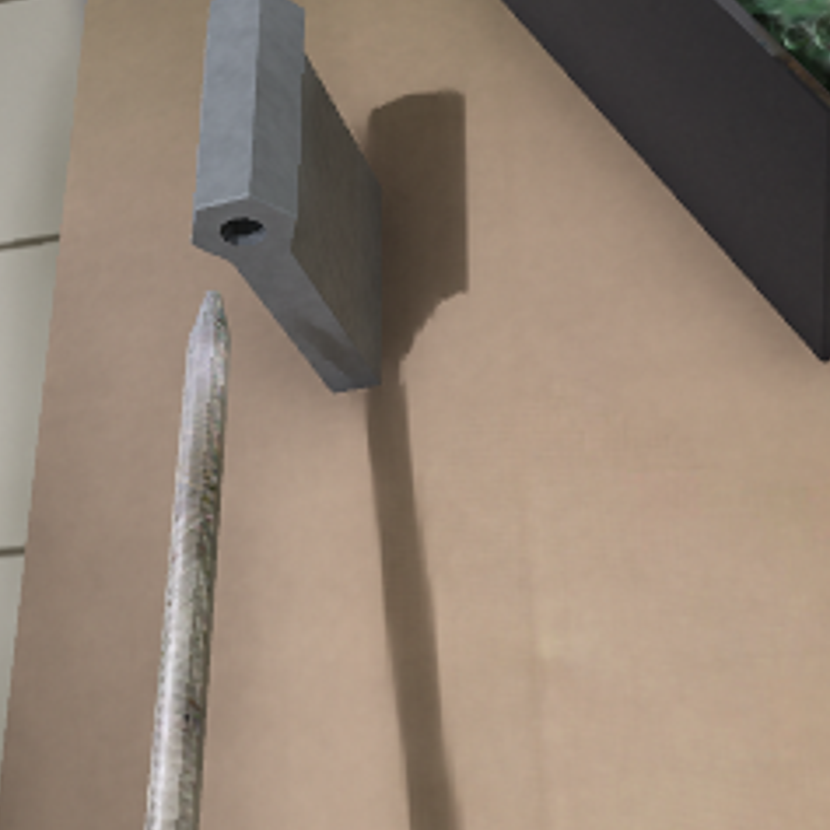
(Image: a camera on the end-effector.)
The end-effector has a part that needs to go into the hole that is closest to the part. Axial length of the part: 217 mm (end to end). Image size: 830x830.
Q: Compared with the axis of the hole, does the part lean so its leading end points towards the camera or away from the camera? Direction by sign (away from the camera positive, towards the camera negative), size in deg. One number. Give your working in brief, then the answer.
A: If it were straight, the part would be seen about 55° from end-on
It's seen about 46° from end-on
Its tail end leans 55 - 46 = 9° towards the camera, so its leading end points away from the camera
Answer: 9

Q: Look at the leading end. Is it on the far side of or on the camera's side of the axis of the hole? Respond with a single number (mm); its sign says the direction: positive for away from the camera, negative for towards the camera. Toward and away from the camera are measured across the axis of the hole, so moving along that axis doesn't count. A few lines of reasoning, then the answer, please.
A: Leading end at x=213, y=294, hole at x=243, y=232
Gap along the axis ≈ 7.3 mm
Pushed straight in, it lands at x=216, y=249
Its miss has a component of 18.7 px away from the camera
Scale that way ≈ 4.52 px/mm
Offset = 18.7 / 4.52 = 4.1 mm
Answer: 4.1
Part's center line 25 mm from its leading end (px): x=202, y=441
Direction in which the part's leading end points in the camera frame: [0.06, -0.77, 0.64]
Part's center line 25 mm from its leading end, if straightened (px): x=202, y=460
